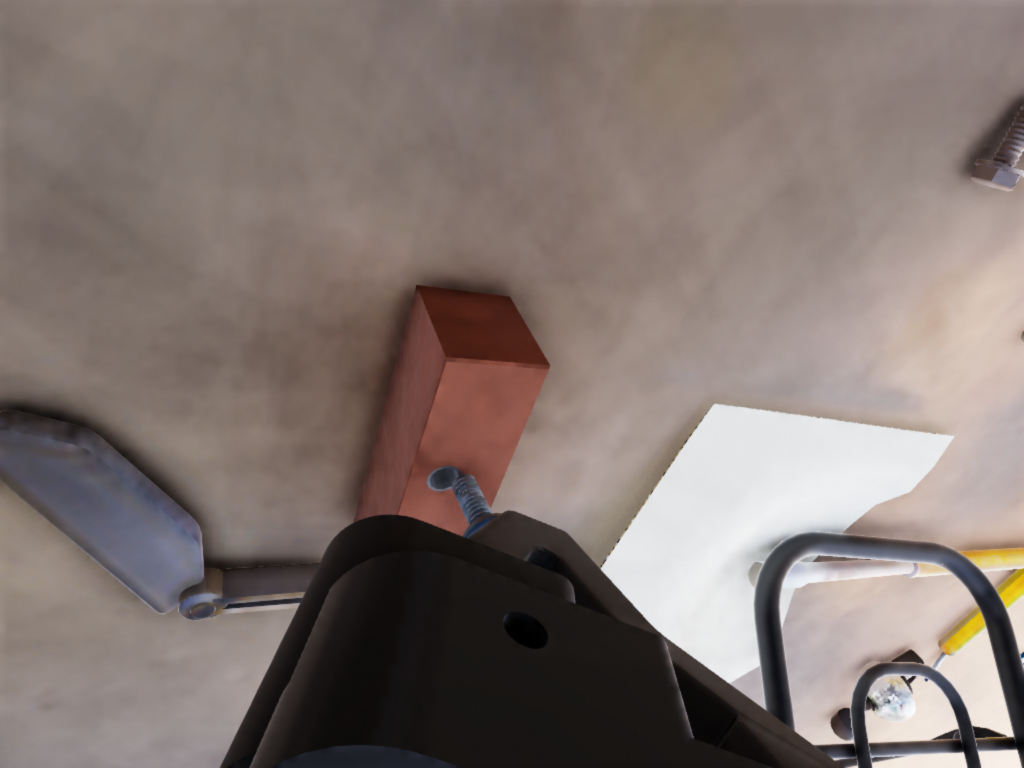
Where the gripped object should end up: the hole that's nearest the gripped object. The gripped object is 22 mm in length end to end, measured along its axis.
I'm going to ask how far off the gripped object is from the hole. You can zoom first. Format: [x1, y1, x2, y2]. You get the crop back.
[390, 450, 500, 560]
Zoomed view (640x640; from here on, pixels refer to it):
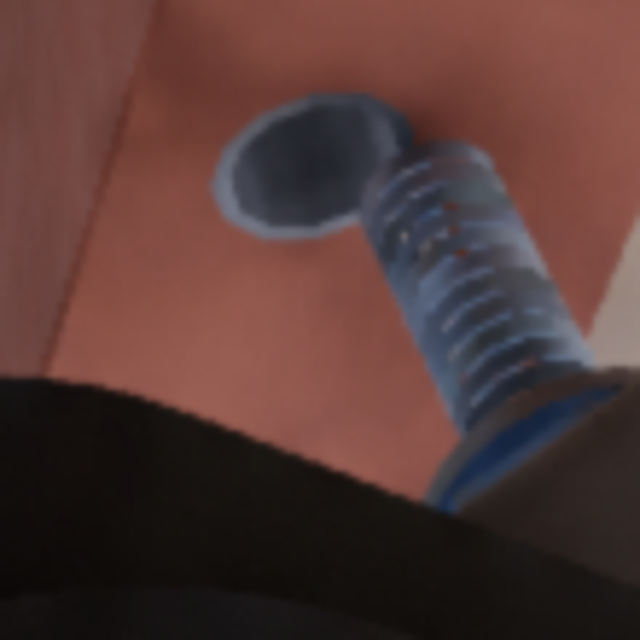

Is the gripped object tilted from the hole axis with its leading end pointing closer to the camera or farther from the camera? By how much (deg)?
farther, 6°

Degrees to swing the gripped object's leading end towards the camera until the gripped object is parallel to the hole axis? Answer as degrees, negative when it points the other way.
6

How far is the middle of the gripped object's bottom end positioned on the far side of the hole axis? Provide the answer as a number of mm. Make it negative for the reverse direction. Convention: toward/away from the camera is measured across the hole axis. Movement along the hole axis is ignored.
1.6

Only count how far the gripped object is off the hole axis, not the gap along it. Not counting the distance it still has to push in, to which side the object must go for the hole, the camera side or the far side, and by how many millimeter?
To the camera side, 1.6 mm.

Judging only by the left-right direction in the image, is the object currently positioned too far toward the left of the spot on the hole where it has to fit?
No

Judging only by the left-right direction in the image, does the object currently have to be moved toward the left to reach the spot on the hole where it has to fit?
Yes

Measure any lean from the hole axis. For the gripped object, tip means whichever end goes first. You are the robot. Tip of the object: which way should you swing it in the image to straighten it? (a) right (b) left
a

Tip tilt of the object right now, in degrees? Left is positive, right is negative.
+4°
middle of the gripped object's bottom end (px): (428, 198)
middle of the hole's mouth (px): (314, 167)
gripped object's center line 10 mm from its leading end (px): (510, 366)
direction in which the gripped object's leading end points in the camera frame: [-0.36, -0.50, 0.79]
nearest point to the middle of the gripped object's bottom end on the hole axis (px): (327, 206)
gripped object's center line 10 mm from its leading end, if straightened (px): (497, 393)
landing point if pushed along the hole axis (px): (414, 160)
